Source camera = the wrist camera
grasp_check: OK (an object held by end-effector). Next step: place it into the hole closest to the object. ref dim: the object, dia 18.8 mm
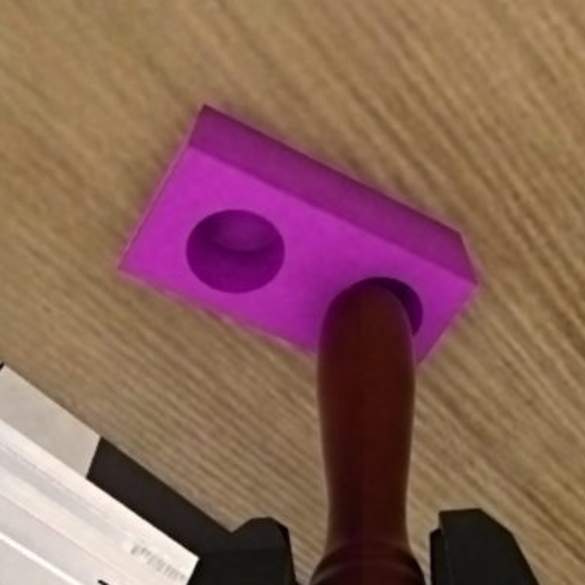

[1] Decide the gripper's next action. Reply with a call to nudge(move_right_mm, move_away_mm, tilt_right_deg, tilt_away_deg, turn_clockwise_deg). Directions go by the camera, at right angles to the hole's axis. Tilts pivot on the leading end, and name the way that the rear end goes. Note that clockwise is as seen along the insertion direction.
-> nudge(2.6, 2.3, 3, 0, 0)
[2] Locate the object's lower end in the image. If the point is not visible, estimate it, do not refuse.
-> [365, 316]
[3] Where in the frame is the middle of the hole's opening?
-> [377, 316]
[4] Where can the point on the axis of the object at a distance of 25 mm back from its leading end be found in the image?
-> [365, 406]
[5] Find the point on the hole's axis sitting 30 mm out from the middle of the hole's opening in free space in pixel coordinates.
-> [390, 423]
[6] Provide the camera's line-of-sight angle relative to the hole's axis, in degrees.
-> 37
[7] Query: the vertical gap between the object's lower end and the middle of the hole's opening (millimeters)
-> 2.6
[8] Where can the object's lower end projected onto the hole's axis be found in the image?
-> [378, 323]
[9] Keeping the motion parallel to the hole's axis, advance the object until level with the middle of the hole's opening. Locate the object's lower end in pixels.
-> [364, 308]
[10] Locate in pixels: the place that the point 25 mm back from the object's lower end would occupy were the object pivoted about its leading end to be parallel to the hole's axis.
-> [373, 405]
